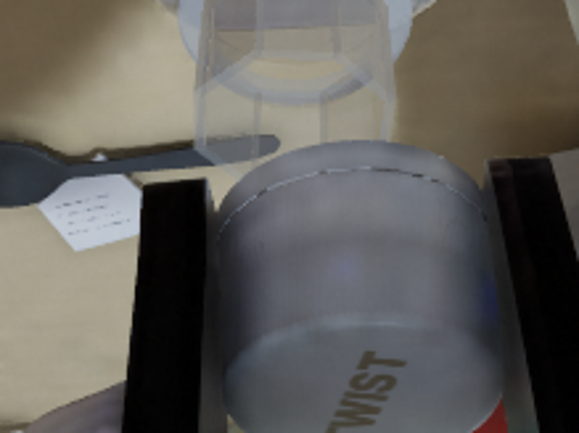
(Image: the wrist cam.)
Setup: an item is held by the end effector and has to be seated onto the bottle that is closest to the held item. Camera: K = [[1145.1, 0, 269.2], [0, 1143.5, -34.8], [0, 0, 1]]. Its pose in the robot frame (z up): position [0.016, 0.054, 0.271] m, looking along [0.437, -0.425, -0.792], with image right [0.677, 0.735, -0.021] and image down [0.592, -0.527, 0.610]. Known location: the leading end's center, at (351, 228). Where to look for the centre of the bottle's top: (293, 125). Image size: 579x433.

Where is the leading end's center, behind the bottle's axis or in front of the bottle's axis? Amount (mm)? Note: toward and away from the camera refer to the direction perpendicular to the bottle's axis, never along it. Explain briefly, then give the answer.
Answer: Leading end at (351, 228), bottle at (293, 125)
Gap along the axis ≈ 13.8 mm
Pushed straight on, it lands at (347, 142)
Its miss has a component of 17.8 px away from the viewer
Scale that way ≈ 5.56 px/mm
Offset = 17.8 / 5.56 = 3.2 mm
So: 3.2 mm behind

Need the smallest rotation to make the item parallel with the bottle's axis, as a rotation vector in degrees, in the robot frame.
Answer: [-1, -4, 0]

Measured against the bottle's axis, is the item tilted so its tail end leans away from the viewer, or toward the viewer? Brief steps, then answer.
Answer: If it were straight, the item would be seen about 51° from end-on
It's seen about 54° from end-on
Its tail end leans 54 - 51 = 3° away from the viewer, so its leading end points toward the viewer
So: away

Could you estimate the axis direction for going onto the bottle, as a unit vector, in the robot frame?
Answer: [0.00, 0.00, -1.00]

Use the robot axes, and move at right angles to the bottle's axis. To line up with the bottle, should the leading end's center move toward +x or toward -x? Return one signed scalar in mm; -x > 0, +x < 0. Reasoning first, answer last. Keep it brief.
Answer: Move to the right ≈ -6.8 mm, along [0.65, 0.76, 0.00]
Move away from the viewer ≈ -3.2 mm, along [0.76, -0.65, 0.00]
x: -6.8 × 0.65 + -3.2 × 0.76 = -6.9 mm
So: 6.9

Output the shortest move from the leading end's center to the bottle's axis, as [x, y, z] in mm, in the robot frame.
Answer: [-6.8, -3.1, 0.0]

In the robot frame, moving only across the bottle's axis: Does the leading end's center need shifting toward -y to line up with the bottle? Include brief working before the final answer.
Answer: Move to the right ≈ -6.8 mm, along [0.65, 0.76, 0.00]
Move away from the viewer ≈ -3.2 mm, along [0.76, -0.65, 0.00]
y: -6.8 × 0.76 + -3.2 × -0.65 = -3.1 mm
So: yes

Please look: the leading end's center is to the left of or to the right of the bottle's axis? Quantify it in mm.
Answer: 6.8 mm right

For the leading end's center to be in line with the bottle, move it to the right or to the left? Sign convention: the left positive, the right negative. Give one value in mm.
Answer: 6.8
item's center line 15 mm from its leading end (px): (360, 343)
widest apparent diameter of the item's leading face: 273 px
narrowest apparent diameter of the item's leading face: 163 px
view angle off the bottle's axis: 46°
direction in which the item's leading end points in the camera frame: [-0.01, -0.66, 0.75]
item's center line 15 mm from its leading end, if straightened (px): (356, 338)
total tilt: 4°
